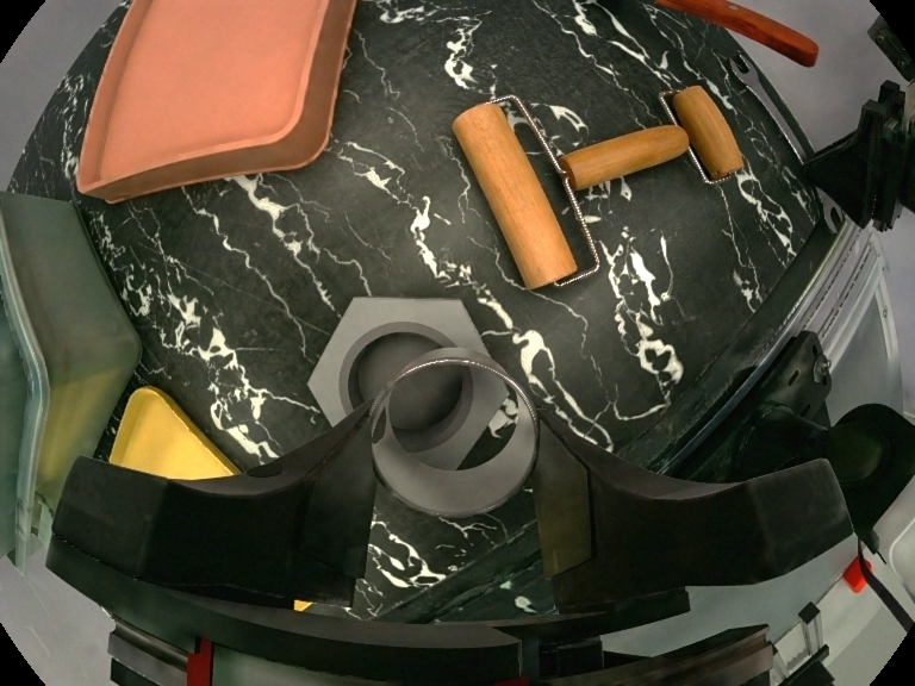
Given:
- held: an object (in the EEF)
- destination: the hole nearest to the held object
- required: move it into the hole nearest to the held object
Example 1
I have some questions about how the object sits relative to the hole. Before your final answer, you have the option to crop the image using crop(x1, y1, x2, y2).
crop(270, 140, 670, 540)
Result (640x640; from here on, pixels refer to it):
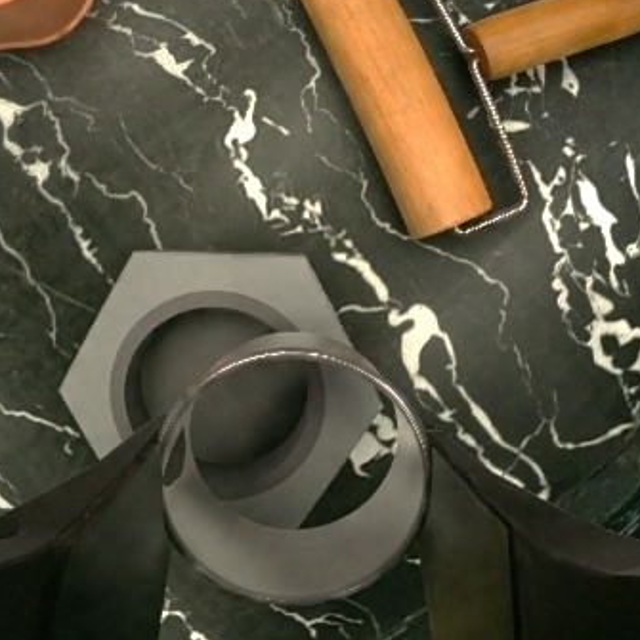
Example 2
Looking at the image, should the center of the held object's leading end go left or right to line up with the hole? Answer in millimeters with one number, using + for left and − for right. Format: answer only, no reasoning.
24.7
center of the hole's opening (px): (214, 400)
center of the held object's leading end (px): (293, 437)
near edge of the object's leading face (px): (323, 335)
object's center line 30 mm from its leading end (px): (292, 480)
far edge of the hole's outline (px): (194, 483)
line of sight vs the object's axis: 18.9 degrees
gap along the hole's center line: 28.0 mm
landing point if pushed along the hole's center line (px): (294, 407)
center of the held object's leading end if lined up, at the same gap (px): (200, 428)
